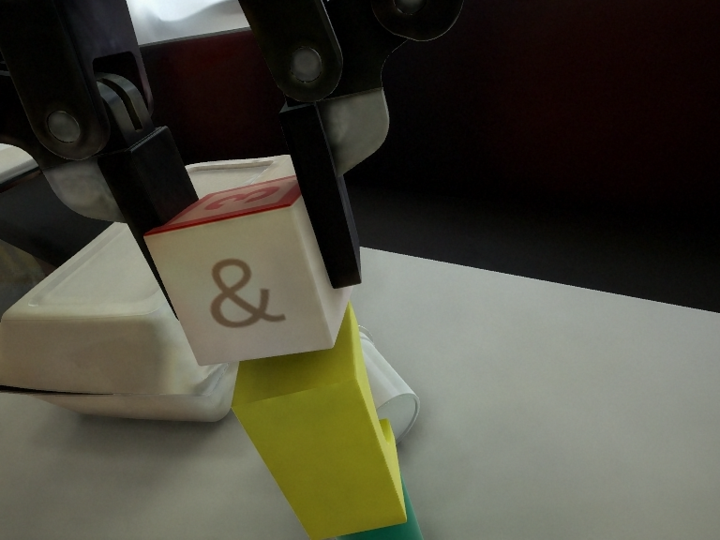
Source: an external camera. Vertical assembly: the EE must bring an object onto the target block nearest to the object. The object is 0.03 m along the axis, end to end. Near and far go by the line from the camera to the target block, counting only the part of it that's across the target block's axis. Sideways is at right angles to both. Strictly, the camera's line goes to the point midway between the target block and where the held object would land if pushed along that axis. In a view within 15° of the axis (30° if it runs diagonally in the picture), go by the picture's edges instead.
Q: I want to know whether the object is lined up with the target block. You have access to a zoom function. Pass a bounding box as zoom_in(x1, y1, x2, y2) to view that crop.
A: zoom_in(140, 180, 440, 480)
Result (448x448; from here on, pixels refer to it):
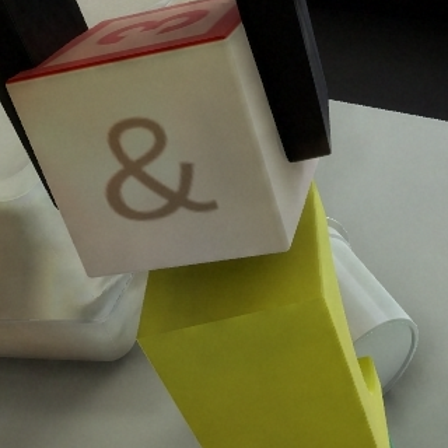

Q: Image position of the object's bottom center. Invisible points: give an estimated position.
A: (215, 212)

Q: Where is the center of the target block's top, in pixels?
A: (232, 250)

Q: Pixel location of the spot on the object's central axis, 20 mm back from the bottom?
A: (175, 93)

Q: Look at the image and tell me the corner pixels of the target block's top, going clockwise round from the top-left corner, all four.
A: (157, 212), (314, 175), (324, 297), (132, 340)

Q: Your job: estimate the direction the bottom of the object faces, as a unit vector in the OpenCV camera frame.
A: [0.23, 0.90, 0.37]

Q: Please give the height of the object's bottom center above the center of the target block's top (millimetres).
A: 8

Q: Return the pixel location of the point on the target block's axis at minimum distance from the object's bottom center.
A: (216, 213)

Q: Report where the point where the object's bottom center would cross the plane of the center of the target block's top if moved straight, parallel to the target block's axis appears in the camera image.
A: (231, 248)

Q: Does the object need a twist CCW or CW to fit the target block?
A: It needs an 8.7° twist CCW.

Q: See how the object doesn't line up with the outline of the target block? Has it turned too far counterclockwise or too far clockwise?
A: clockwise

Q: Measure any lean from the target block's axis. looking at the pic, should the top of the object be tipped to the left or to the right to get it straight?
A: left

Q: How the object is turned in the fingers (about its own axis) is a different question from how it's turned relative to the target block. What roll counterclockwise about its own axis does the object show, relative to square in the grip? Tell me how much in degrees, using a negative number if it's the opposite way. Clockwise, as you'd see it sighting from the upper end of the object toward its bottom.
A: -7.1

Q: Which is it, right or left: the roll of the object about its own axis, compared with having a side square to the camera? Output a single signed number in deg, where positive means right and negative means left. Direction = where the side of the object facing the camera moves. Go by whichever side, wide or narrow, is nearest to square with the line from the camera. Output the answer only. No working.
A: -24.2

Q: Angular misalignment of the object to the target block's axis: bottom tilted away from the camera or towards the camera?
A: towards

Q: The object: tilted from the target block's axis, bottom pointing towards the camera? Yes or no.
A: yes
